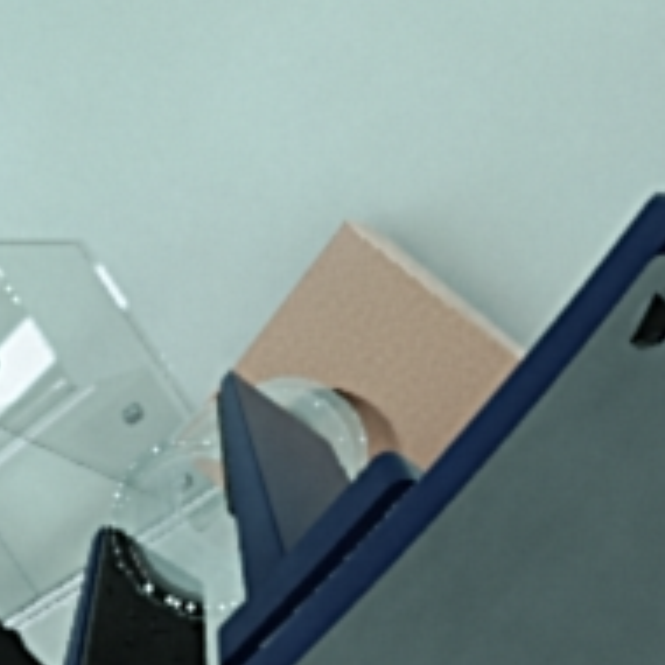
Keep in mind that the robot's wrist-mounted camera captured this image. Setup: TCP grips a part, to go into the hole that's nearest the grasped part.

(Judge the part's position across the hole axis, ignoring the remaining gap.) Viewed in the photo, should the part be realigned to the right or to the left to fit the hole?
Right
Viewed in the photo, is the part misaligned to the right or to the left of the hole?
Left
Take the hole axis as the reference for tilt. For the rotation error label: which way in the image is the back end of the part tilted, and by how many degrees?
Right, 2°
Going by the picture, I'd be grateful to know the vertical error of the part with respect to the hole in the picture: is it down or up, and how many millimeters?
Up, 7.1 mm
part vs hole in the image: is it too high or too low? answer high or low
high
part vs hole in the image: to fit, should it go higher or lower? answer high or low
low
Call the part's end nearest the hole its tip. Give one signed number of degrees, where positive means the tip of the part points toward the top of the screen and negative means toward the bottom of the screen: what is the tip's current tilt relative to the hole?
-5
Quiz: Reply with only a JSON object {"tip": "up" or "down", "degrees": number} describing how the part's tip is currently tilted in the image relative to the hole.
{"tip": "down", "degrees": 5}
